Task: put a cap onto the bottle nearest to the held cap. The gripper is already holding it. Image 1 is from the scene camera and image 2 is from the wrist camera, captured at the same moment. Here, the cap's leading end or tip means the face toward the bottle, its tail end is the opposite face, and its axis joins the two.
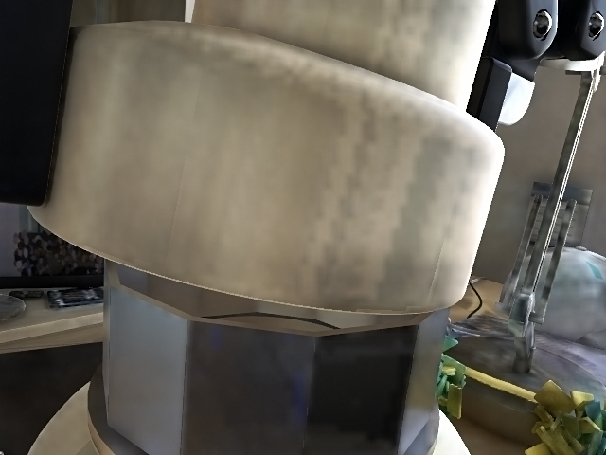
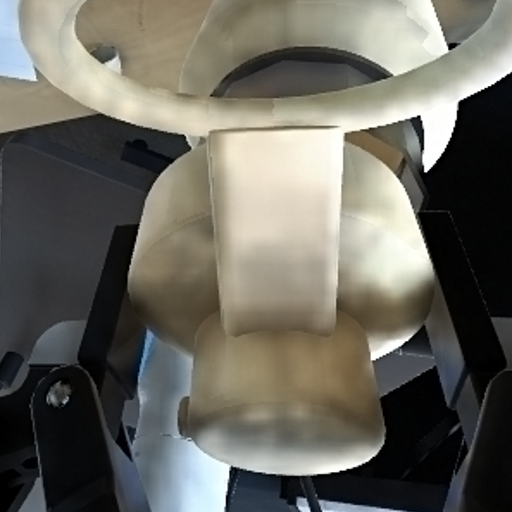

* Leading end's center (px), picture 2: (272, 229)
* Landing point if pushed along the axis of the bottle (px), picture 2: (274, 213)
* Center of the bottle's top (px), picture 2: (300, 205)
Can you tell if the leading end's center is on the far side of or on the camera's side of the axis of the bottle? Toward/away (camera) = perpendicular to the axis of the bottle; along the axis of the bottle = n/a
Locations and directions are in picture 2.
Far side
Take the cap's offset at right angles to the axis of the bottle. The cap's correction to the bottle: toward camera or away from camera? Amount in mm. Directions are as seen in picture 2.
Toward camera, 4.5 mm.
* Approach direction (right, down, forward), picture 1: [-0.10, 0.97, 0.20]
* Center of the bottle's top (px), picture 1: (280, 262)
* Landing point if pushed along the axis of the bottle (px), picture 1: (255, 270)
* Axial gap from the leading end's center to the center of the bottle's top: 6.0 mm
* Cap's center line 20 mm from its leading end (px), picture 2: (275, 294)
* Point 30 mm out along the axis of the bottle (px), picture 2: (292, 302)
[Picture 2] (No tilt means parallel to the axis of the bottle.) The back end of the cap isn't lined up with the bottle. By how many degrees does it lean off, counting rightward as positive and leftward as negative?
+8°
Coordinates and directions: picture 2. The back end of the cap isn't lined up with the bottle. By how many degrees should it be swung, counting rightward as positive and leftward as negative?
-8°
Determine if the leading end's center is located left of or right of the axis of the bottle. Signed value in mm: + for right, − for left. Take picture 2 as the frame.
-6.7
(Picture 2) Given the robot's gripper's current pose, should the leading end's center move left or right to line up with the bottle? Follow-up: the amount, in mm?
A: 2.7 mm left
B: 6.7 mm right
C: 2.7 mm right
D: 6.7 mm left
B
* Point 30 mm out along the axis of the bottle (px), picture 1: (295, 102)
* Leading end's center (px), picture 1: (257, 237)
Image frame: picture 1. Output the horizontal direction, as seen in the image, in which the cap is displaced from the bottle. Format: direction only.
left
